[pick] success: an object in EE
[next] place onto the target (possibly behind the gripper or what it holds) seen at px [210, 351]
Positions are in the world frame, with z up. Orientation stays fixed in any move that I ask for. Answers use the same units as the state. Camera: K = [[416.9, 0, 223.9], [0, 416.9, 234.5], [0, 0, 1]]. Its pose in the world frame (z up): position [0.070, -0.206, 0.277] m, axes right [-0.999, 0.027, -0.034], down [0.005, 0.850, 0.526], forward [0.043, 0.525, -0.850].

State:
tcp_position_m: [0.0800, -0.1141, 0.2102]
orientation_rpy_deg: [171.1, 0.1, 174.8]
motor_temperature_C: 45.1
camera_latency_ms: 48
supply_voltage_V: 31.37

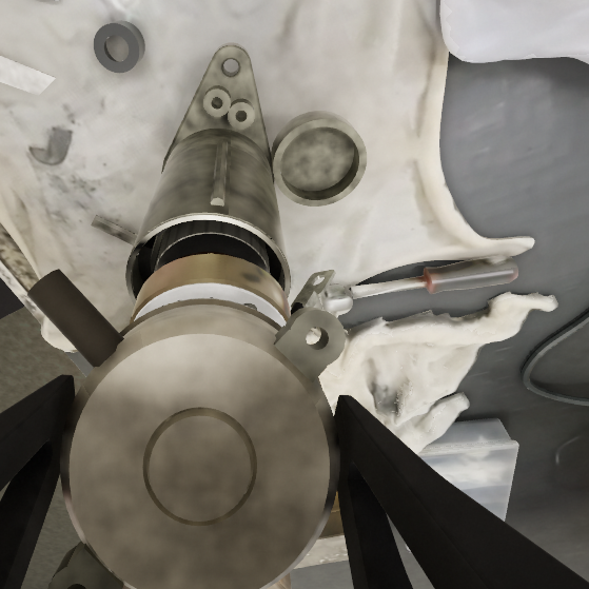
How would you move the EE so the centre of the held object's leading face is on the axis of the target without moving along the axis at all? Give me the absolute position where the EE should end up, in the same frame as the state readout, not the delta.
[0.0793, -0.1197, 0.2102]
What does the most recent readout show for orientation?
[171.1, 0.1, 174.8]
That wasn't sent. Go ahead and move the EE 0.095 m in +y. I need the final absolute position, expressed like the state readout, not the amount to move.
[0.0800, -0.0191, 0.2102]
